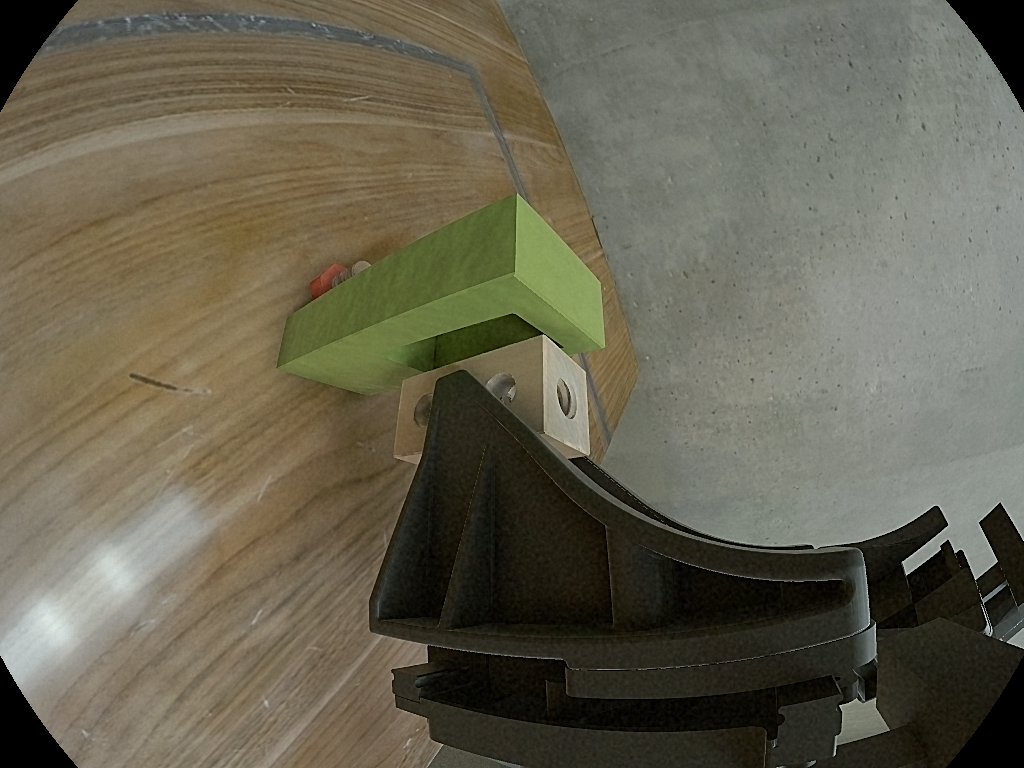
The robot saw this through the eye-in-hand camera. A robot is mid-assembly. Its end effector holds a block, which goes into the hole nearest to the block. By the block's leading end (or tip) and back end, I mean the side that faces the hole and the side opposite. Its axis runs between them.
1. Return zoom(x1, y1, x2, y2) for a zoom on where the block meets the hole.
zoom(280, 170, 690, 580)
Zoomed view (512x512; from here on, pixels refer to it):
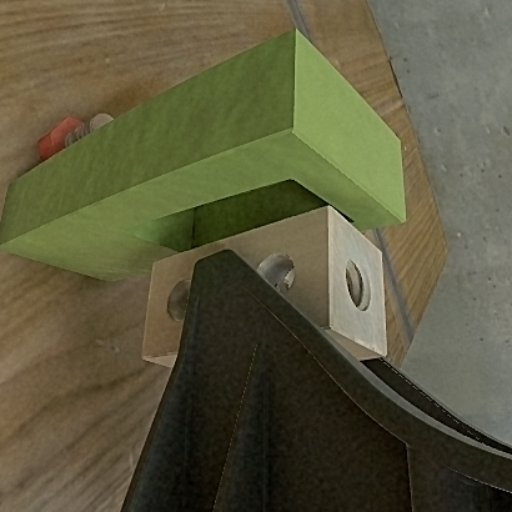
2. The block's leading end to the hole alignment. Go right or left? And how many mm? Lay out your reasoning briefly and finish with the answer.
Leading end at (262, 256), hole at (230, 225)
Gap along the axis ≈ 7.6 mm
Pushed straight in, it lands at (263, 230)
Its miss has a component of 32.7 px right
Scale that way ≈ 3.5 px/mm
Offset = 32.7 / 3.5 = 9.3 mm
=> Left, 9.3 mm
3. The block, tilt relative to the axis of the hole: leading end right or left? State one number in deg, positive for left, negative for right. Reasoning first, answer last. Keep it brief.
Leading end at (262, 256)
10 mm back along its center line: (260, 288)
If it were straight, that would be at (260, 290)
The difference has a component of 0.5 px left
At about 3.61 px/mm, that's 0.5 / 3.61 = 0.1 mm
Its back end leans asin(0.1 / 10) = 1° that way, so its leading end points right
=> -1
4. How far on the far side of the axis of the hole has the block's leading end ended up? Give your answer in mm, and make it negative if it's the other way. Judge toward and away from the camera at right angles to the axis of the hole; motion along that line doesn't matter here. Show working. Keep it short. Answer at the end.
Leading end at (262, 256), hole at (230, 225)
Gap along the axis ≈ 7.6 mm
Pushed straight in, it lands at (263, 230)
Its miss has a component of 3.6 px away from the camera
Scale that way ≈ 1.23 px/mm
Offset = 3.6 / 1.23 = 2.9 mm
=> +2.9
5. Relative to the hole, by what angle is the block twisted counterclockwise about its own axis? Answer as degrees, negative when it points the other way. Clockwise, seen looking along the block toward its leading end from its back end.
0
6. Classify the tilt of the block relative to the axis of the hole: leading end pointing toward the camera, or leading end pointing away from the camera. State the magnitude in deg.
Away, 8°
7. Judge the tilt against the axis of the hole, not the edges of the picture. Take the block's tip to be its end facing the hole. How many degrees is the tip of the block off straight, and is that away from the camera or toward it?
8°, away from the camera
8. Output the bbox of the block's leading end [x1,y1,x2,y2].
[152, 203, 382, 292]
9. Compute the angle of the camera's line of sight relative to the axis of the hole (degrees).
69°
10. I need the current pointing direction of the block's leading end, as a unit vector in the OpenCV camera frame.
[0.02, -0.91, 0.41]
